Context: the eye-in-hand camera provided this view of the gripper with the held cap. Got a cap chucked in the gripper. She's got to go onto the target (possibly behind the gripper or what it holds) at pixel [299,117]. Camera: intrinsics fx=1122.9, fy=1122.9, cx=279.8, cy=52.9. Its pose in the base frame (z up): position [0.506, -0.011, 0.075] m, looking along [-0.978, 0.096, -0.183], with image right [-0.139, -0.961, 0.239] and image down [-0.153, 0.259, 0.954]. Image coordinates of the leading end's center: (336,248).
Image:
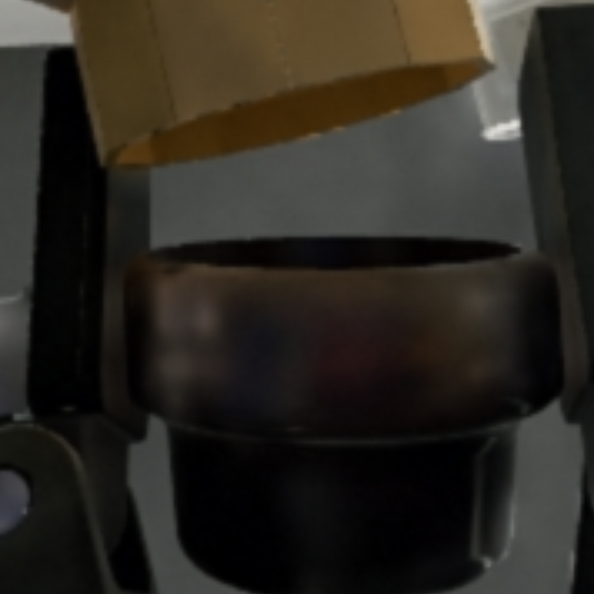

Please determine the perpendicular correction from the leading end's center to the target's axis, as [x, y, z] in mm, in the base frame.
[14.6, -1.0, 0.0]
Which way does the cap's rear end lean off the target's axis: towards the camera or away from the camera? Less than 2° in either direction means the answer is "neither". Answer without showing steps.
Away
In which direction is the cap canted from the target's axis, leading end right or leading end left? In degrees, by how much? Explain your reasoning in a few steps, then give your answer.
Leading end at (336,248)
30 mm back along its center line: (341,539)
If it were straight, that would be at (409,539)
The difference has a component of 67.1 px left
At about 9.71 px/mm, that's 67.1 / 9.71 = 6.9 mm
Its rear end leans asin(6.9 / 30) = 13° that way, so its leading end points right
=> Right, 13°
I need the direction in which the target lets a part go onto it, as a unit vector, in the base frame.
[0.00, 0.00, -1.00]
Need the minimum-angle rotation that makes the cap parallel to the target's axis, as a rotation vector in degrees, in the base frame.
[14, 4, 0]
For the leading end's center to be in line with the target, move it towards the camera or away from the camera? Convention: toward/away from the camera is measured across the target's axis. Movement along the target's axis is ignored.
Towards
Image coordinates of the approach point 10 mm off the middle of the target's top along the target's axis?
(325,219)
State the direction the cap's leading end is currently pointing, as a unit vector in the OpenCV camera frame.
[-0.01, -1.00, 0.08]
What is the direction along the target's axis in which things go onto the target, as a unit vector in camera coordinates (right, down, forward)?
[-0.24, -0.95, 0.18]
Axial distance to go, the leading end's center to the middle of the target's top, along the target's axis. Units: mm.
12.8 mm
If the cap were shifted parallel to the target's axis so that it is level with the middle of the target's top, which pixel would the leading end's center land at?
(307,132)
